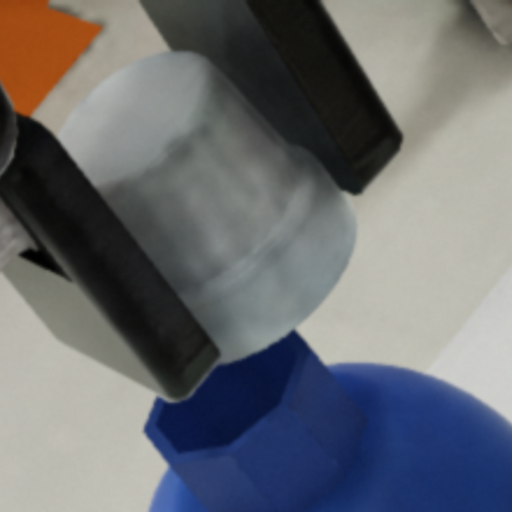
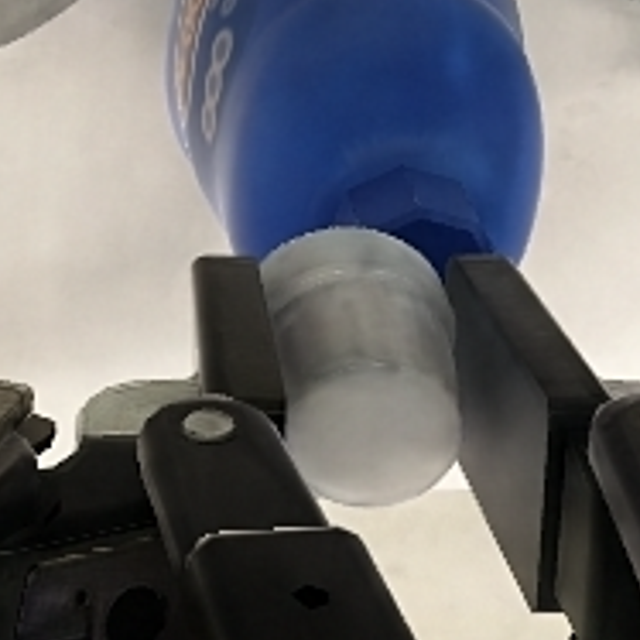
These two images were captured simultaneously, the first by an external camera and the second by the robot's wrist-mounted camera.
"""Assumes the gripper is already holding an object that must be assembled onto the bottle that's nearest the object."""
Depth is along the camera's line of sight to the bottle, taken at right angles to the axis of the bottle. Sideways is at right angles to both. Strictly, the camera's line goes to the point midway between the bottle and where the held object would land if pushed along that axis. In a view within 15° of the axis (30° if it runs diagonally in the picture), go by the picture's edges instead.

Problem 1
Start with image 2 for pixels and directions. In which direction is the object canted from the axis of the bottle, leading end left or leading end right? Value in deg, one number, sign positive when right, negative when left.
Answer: +0.2

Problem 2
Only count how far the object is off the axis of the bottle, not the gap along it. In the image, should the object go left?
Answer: No

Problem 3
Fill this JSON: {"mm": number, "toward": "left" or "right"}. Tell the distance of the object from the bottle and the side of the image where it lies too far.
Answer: {"mm": 10, "toward": "left"}

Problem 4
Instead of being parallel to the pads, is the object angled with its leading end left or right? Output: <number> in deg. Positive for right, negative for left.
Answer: +0.6
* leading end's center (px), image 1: (253, 276)
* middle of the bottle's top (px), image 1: (226, 389)
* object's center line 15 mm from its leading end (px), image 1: (175, 176)
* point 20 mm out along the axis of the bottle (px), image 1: (120, 257)
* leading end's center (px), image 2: (340, 317)
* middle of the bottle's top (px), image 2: (421, 279)
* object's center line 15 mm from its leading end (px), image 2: (360, 391)
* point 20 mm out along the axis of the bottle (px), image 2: (458, 373)
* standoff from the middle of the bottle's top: 5 mm
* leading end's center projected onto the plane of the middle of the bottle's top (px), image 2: (334, 295)
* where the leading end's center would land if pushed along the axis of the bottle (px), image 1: (279, 309)
